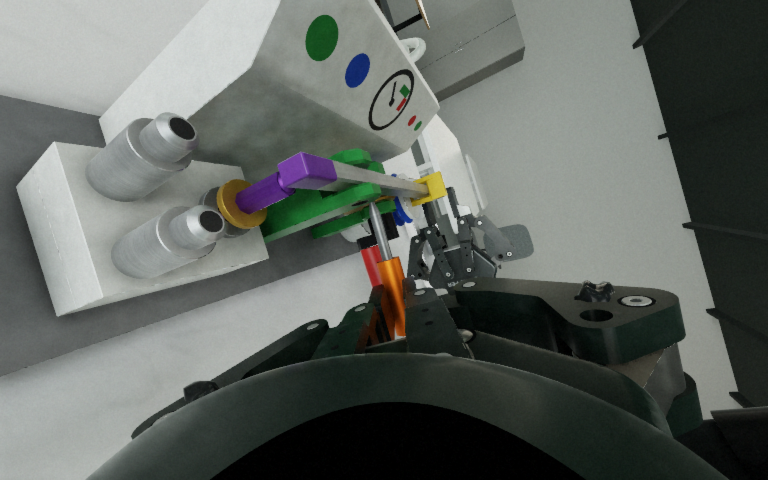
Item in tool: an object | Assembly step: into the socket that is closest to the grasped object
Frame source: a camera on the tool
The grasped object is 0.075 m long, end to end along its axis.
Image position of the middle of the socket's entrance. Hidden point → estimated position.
(360, 203)
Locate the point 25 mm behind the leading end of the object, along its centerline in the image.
(383, 245)
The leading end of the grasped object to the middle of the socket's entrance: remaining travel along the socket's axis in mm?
1.2 mm
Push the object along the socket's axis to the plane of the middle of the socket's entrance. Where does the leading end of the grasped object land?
(370, 200)
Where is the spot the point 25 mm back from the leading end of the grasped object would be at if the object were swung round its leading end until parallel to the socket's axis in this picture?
(384, 245)
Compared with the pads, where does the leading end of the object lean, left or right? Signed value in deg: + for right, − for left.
0
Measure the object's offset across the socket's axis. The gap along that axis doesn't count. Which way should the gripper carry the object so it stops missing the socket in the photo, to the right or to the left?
It should carry it to the left.
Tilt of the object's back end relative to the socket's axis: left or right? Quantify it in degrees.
left, 1 degree
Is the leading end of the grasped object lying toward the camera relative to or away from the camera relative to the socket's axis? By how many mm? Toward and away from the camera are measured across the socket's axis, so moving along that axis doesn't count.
Hard to tell from this view: probably between 6.0 mm toward and 8.0 mm away. A closer look or another angle would help.
